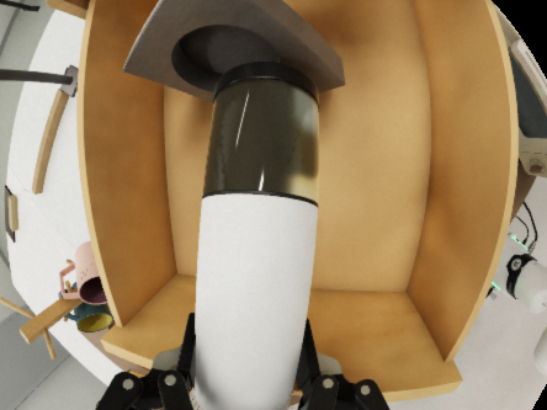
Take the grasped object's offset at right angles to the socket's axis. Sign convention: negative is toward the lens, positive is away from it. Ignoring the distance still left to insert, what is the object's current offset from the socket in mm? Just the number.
12
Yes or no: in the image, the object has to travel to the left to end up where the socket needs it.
Yes
